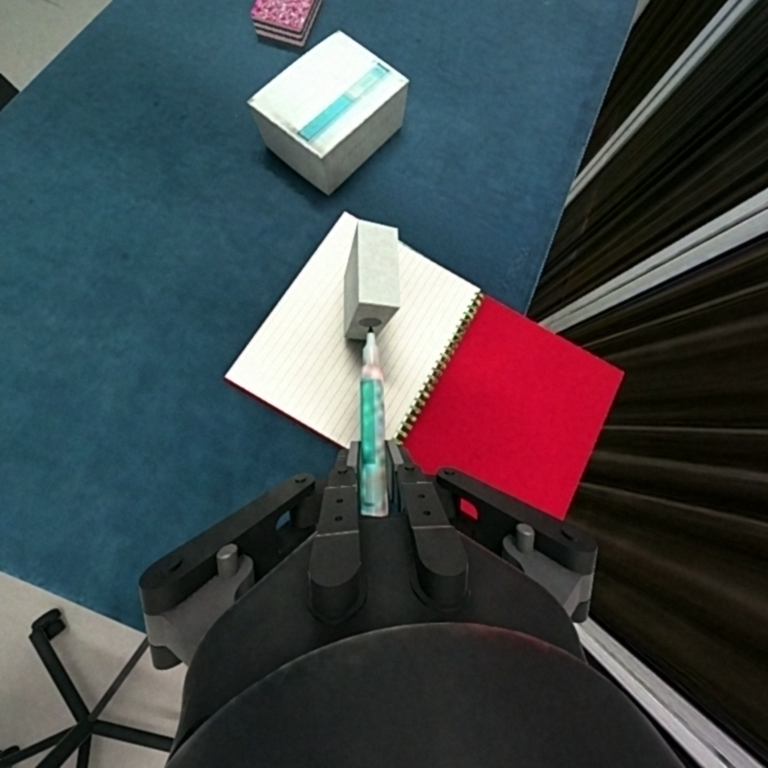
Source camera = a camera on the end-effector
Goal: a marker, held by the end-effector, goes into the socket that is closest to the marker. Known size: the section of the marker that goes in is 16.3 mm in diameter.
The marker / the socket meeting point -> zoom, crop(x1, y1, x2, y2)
crop(280, 290, 410, 420)
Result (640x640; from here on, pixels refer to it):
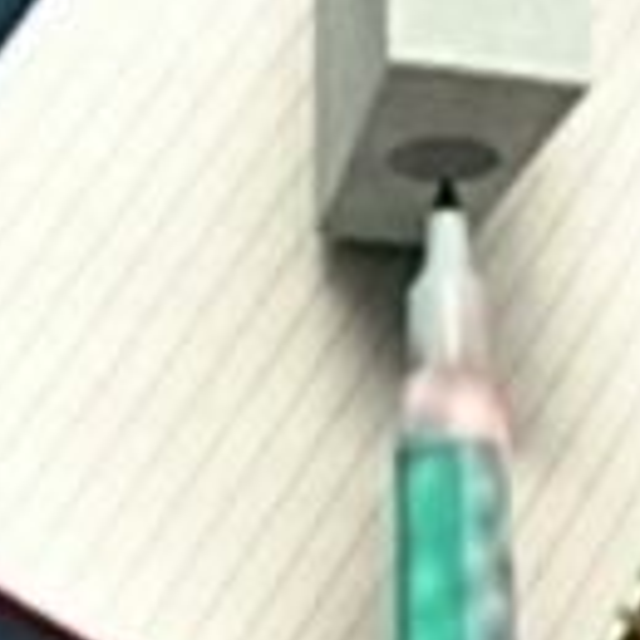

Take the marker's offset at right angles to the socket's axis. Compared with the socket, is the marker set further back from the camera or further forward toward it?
Further forward

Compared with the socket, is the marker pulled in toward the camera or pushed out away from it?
Pulled in

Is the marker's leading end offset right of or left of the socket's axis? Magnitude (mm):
Right, 0.3 mm
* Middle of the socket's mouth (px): (444, 160)
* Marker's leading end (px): (446, 181)
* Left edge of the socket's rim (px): (386, 161)
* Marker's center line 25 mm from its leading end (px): (450, 338)
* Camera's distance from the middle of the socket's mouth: 19.5 cm
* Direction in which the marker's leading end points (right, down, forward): [-0.03, -0.98, 0.21]
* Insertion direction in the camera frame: [-0.03, -0.99, 0.16]
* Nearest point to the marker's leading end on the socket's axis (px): (445, 201)
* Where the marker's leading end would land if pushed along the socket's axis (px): (445, 138)
